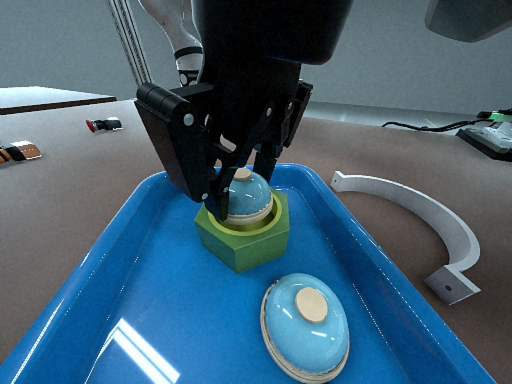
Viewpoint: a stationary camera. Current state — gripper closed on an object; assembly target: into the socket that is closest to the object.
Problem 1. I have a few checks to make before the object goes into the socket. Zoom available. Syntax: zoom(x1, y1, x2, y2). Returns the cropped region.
zoom(190, 150, 310, 270)
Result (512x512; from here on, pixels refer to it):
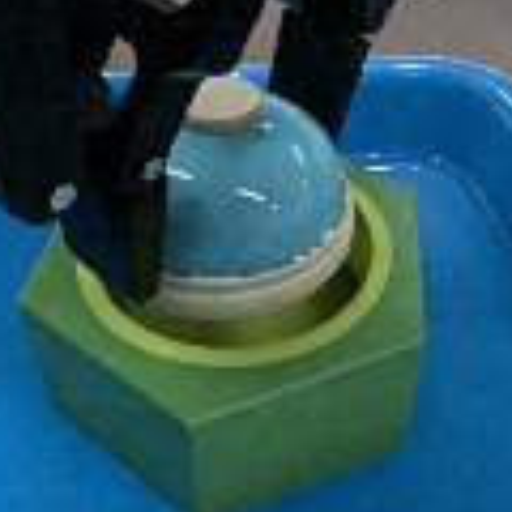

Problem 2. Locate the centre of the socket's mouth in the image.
[235, 238]

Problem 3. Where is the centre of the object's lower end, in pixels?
[223, 224]

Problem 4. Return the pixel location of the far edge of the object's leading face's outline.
[221, 151]

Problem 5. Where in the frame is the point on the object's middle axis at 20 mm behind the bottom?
[220, 163]

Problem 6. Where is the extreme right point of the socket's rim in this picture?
[371, 231]

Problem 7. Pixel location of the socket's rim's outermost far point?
[231, 158]

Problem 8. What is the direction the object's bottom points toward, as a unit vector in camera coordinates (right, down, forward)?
[-0.02, 0.79, 0.61]

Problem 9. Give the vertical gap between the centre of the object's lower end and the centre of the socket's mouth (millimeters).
1.9 mm

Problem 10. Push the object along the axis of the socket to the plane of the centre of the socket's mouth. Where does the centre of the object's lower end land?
[224, 230]

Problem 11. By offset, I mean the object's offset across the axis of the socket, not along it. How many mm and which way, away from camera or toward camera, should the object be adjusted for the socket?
3.4 mm toward the camera.

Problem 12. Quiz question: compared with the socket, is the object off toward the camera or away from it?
Away from it

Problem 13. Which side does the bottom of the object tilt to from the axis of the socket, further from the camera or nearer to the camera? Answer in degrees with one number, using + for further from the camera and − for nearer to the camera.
0

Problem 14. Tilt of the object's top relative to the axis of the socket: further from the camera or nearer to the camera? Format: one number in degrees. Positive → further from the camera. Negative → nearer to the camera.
0
